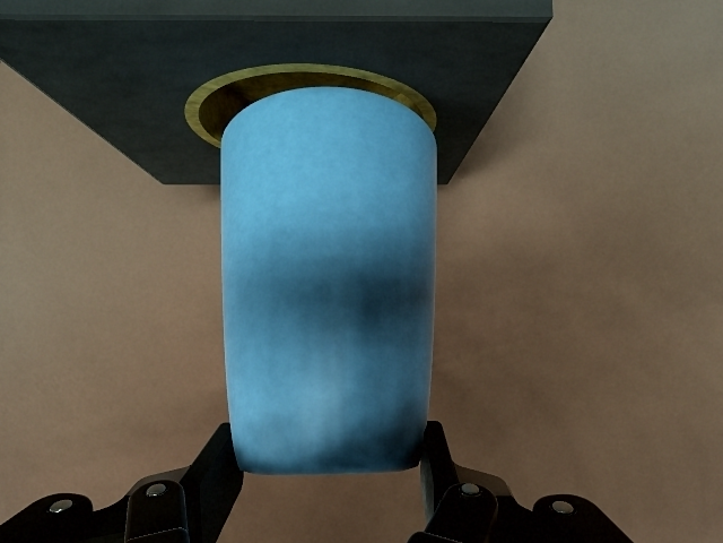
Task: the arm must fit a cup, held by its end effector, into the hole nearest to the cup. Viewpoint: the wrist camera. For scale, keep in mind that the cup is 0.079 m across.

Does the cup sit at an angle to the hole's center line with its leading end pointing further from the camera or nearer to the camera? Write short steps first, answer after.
If it were straight, the cup would be seen about 70° from end-on
It's seen about 57° from end-on
Its rear end leans 70 - 57 = 13° nearer to the camera, so its leading end points further from the camera
=> Further
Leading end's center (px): [330, 157]
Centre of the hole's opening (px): [313, 128]
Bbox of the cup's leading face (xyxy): [221, 84, 436, 206]
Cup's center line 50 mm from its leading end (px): [330, 284]
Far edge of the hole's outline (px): [314, 164]
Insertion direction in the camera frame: [0.00, -0.99, 0.12]
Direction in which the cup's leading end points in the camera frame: [-0.02, -0.94, 0.34]
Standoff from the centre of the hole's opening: 11.5 mm
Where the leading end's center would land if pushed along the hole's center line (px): [330, 128]
